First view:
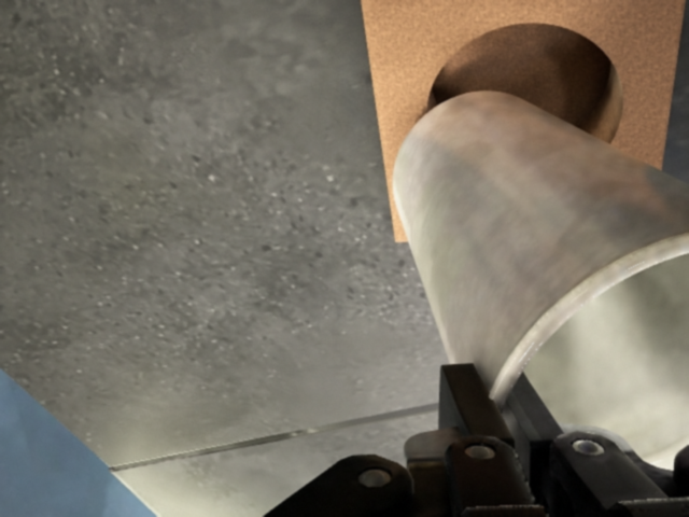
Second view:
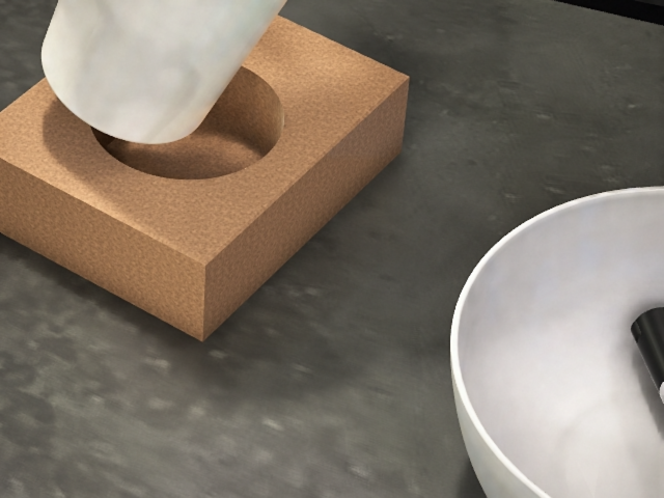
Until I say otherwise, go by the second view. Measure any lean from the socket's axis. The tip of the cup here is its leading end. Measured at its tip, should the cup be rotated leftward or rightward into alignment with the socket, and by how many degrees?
Rightward, 21.0°

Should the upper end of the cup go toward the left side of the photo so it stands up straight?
Yes

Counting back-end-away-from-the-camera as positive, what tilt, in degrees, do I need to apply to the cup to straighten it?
2.8 degrees

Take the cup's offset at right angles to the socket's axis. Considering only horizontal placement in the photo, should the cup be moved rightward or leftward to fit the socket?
It should be moved rightward.
